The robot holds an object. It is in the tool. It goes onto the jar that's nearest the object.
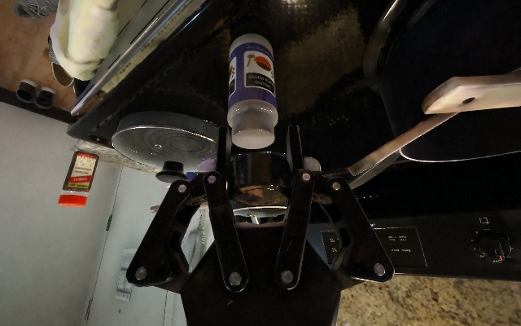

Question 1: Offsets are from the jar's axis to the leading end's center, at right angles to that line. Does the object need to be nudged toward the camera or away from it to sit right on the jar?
Away from it

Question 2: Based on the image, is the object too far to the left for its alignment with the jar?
No

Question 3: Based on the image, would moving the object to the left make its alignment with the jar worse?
No

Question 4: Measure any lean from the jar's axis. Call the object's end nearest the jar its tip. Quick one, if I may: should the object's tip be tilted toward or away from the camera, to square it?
Toward

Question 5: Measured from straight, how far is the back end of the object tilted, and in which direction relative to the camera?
8°, toward the camera
